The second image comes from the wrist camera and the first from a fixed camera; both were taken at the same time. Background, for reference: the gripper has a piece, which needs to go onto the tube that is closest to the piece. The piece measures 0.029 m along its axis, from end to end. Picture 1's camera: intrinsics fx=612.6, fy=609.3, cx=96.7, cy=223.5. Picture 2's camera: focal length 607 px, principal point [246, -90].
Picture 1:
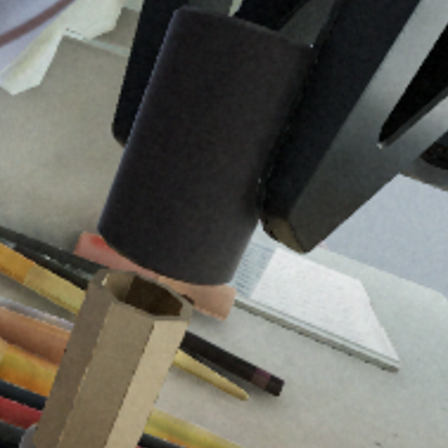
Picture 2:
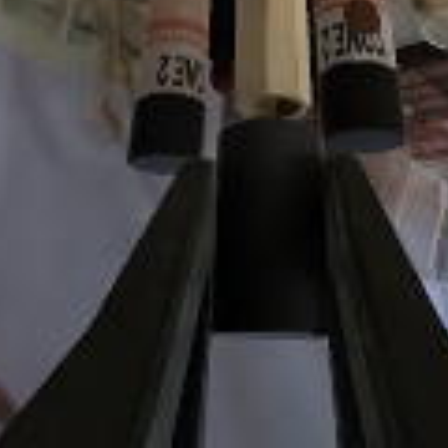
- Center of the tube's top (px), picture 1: [143, 293]
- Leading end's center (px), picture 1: [163, 254]
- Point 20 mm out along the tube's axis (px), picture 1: [201, 148]
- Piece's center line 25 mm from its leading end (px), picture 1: [238, 65]
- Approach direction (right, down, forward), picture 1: [-0.32, 0.90, 0.28]
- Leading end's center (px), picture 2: [270, 134]
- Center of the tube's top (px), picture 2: [272, 107]
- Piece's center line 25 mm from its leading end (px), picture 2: [271, 303]
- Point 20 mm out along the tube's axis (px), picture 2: [274, 229]
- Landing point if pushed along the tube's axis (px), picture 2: [269, 103]
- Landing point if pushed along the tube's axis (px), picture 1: [148, 290]
